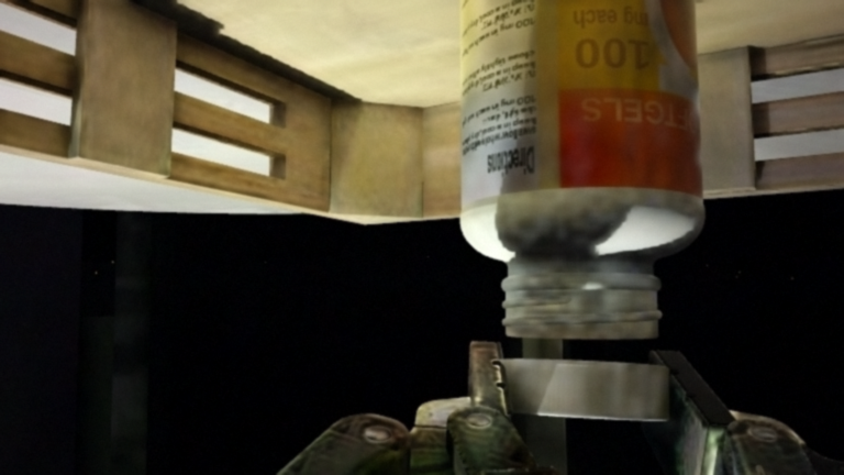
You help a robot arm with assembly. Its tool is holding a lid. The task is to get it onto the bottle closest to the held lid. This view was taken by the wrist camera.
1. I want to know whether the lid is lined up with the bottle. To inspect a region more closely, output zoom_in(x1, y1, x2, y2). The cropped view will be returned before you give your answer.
zoom_in(410, 155, 730, 475)
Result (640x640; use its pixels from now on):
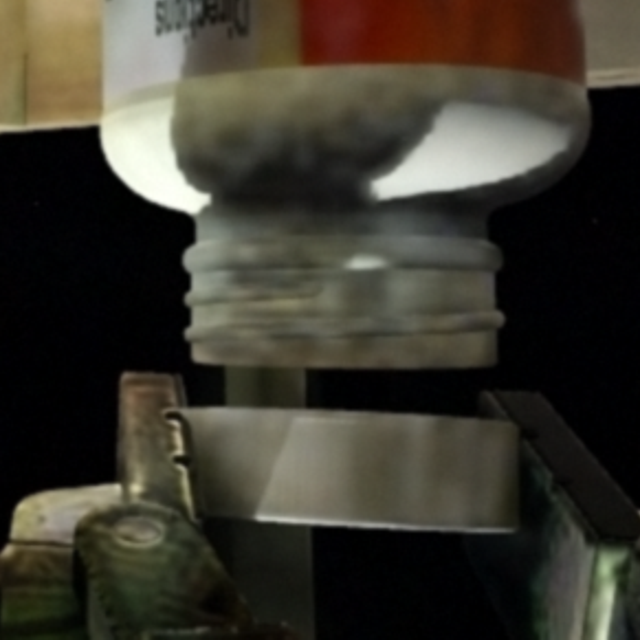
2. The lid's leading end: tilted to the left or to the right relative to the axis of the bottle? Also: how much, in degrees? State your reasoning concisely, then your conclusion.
Leading end at (337, 418)
10 mm back along its center line: (337, 506)
If it were straight, that would be at (339, 505)
The difference has a component of 1.8 px to the left
At about 8.89 px/mm, that's 1.8 / 8.89 = 0.2 mm
Its back end leans asin(0.2 / 10) = 1° that way, so its leading end points to the right
=> Right, 1°
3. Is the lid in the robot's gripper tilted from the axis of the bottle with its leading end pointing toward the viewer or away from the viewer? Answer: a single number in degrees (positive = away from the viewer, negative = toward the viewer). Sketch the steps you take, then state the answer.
Leading end at (337, 418)
10 mm back along its center line: (337, 506)
If it were straight, that would be at (339, 505)
The difference has a component of 1.3 px toward the viewer
At about 1.17 px/mm, that's 1.3 / 1.17 = 1.1 mm
Its back end leans asin(1.1 / 10) = 6° that way, so its leading end points away from the viewer
=> 6
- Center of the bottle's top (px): (341, 362)
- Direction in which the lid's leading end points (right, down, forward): [0.05, -0.98, 0.21]
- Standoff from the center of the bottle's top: 6.4 mm
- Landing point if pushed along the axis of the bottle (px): (336, 362)
